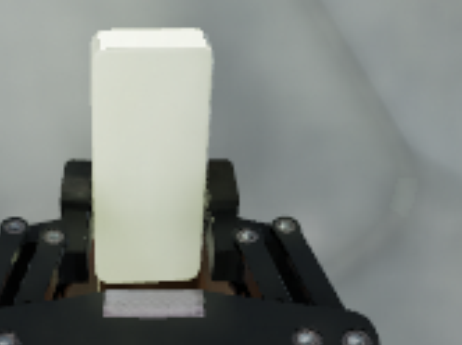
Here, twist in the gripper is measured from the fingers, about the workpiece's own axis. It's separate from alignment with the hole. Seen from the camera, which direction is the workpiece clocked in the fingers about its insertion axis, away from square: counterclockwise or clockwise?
counterclockwise
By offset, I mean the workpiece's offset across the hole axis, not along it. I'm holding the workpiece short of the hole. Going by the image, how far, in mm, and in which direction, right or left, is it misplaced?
1.7 mm, left
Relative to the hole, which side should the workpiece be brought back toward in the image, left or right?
Right
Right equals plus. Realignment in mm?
1.7 mm
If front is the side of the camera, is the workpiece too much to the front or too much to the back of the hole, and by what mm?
Too much to the back, 2.8 mm.
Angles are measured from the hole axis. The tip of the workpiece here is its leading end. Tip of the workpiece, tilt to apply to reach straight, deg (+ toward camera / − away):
-8°
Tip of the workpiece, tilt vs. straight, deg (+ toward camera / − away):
8°
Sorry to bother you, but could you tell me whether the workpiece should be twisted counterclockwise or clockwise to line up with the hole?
Counterclockwise
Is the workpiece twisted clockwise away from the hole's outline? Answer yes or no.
Yes
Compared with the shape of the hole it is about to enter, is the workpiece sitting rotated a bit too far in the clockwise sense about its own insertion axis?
Yes
